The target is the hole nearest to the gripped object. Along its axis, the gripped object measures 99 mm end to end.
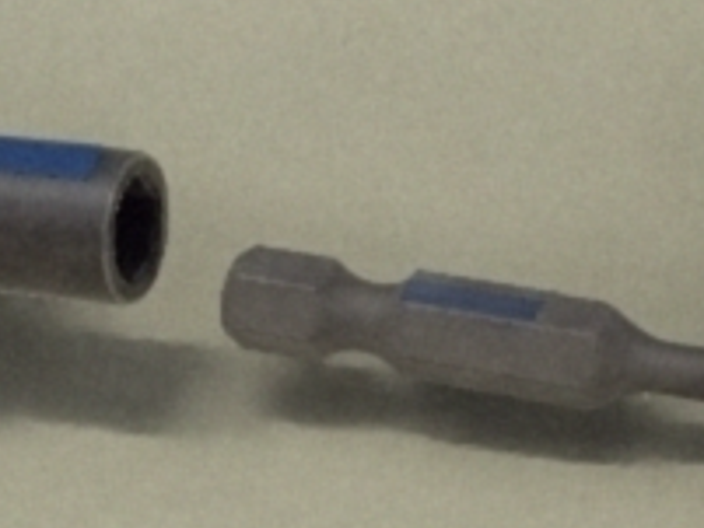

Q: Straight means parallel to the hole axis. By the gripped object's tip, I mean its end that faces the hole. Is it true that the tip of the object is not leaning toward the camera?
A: No
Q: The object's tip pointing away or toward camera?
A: toward
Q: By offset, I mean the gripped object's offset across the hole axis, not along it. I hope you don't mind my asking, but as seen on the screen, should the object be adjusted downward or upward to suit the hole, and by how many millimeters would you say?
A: Upward, 4 mm
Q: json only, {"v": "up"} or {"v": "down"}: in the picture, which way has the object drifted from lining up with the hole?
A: {"v": "down"}
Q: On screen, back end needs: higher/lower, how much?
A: Higher, 3°
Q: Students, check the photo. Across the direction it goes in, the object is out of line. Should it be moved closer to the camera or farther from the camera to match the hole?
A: Closer
